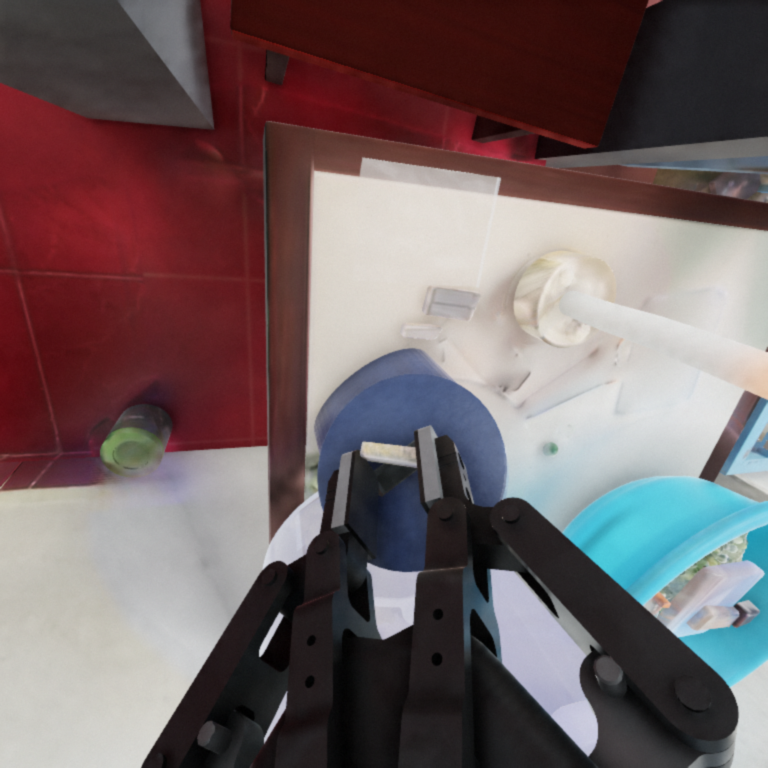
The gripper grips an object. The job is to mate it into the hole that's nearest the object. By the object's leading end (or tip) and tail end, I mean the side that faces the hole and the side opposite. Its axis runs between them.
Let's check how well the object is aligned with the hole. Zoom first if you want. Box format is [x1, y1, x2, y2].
[330, 390, 460, 520]
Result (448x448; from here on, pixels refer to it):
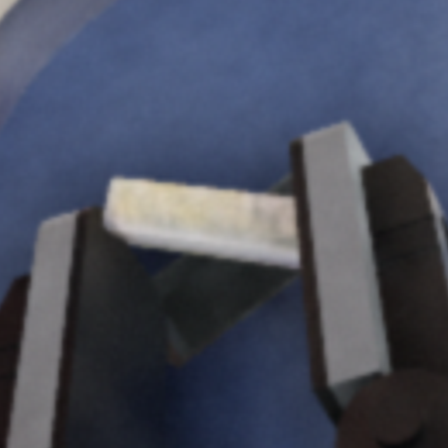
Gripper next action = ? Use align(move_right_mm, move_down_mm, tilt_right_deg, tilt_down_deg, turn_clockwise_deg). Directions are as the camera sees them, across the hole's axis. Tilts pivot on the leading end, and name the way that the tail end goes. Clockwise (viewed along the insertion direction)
align(0.0, 0.1, 0, 0, -44)
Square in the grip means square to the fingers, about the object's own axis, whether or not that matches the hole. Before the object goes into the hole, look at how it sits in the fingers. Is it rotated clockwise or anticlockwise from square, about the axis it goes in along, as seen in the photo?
It's rotated clockwise from square.
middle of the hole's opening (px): x=255, y=253
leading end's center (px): x=229, y=234
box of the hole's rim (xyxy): [140, 149, 375, 360]
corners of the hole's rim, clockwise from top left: x=140, y=291, x=328, y=149, x=375, y=213, x=182, y=360
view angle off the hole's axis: 21 degrees
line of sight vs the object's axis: 22 degrees
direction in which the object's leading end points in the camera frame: [0.34, 0.38, 0.86]
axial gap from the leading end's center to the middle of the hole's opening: 0.011 m
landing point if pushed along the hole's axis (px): x=255, y=252
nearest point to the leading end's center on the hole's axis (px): x=229, y=235
